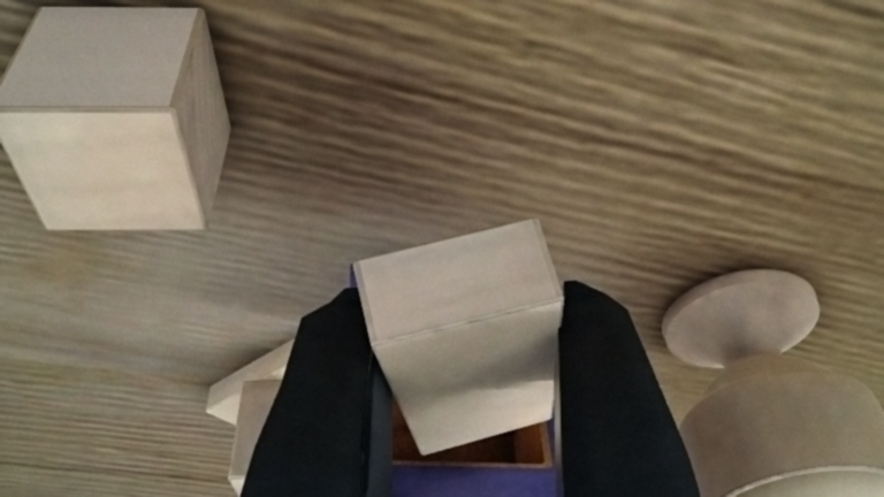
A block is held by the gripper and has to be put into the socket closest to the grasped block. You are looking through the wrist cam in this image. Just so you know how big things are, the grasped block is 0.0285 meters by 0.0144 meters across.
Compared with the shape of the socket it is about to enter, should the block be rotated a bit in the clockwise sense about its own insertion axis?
Yes
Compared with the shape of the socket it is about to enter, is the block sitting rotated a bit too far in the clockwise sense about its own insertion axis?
No
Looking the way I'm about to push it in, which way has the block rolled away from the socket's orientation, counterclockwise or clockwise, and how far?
Counterclockwise, 12°.
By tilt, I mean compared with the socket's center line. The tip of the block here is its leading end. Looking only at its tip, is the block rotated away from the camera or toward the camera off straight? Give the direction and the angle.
Away from the camera, 16°
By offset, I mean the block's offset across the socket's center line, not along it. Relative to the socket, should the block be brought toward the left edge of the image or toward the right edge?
It should be brought toward the left edge.
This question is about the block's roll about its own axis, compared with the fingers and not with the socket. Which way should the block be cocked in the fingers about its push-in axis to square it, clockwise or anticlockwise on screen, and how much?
clockwise, 14°
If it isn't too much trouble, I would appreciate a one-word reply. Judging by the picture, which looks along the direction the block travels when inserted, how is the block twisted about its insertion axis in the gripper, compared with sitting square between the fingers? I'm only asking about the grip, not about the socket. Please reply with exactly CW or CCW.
CCW
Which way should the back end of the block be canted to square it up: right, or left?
It should be canted right.
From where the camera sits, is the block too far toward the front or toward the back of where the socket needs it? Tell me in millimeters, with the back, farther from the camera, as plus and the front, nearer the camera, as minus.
-1.8 mm
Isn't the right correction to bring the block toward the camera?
No
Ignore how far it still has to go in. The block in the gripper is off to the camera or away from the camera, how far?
To the camera, 1.8 mm.
